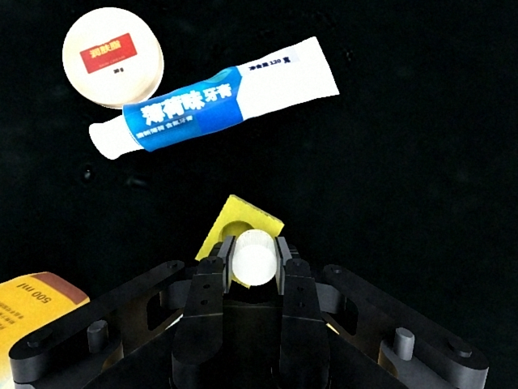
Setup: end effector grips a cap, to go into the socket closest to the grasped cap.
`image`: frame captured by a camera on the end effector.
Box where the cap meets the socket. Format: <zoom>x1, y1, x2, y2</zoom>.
<zoom>190, 190, 310, 310</zoom>
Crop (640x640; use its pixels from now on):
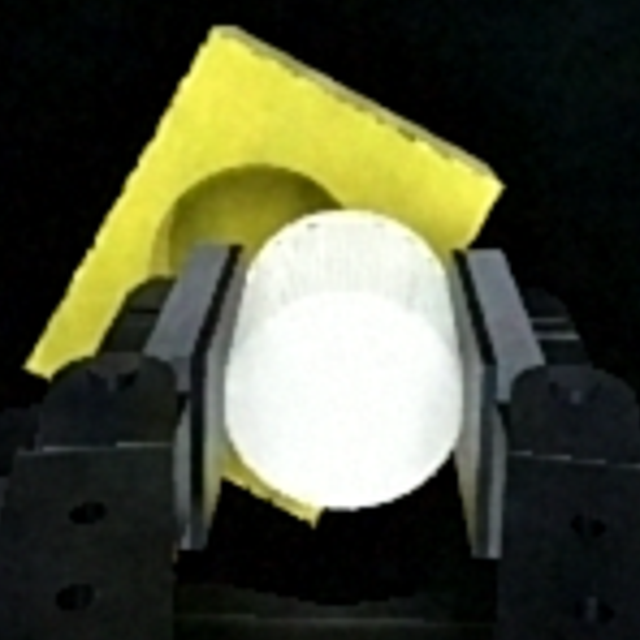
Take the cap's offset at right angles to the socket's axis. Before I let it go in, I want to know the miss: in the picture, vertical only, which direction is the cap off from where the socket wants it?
Down
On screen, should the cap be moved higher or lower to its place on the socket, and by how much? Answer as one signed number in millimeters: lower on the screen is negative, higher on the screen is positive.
+3.7 mm
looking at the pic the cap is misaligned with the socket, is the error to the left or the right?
to the right
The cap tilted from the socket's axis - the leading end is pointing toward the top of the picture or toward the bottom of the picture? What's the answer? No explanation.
Up
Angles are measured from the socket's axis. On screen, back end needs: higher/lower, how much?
Higher, 12°
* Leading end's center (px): [346, 306]
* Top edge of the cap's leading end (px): [346, 209]
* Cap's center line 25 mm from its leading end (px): [344, 406]
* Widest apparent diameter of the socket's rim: 216 px
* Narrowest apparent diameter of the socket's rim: 212 px
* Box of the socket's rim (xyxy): [149, 164, 364, 377]
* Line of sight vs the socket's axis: 14°
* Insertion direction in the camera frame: [0.00, -0.02, 1.00]
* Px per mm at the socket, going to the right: 6.9
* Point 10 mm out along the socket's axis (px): [249, 288]
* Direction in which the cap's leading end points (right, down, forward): [-0.01, -0.23, 0.97]
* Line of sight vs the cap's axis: 27°
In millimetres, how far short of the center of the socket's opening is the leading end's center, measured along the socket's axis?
Unclear when looking along the axis: about 0 to 16 mm. A side view would help.
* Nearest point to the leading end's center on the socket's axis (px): [252, 280]
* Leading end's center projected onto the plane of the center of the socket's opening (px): [347, 296]
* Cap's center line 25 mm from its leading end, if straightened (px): [343, 362]
